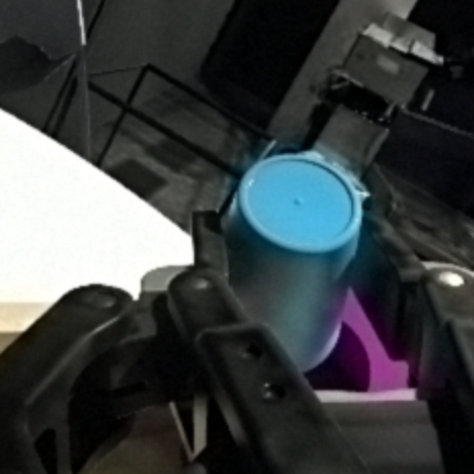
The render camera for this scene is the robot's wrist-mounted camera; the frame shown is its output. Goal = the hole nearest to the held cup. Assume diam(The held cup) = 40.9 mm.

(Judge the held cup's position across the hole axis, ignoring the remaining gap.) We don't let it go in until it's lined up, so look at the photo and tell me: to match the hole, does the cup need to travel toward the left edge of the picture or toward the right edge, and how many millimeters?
Toward the right edge, 9 mm
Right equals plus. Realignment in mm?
9 mm
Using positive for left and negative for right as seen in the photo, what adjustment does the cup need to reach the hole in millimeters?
-9 mm
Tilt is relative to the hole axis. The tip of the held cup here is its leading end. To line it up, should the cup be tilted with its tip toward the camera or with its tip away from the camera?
Tilt it 2.5° with its tip toward the camera.
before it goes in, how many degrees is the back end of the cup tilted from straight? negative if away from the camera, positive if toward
+2.5°
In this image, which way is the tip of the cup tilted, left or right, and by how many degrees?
Left, 9.3 degrees
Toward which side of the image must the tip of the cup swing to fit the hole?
Right
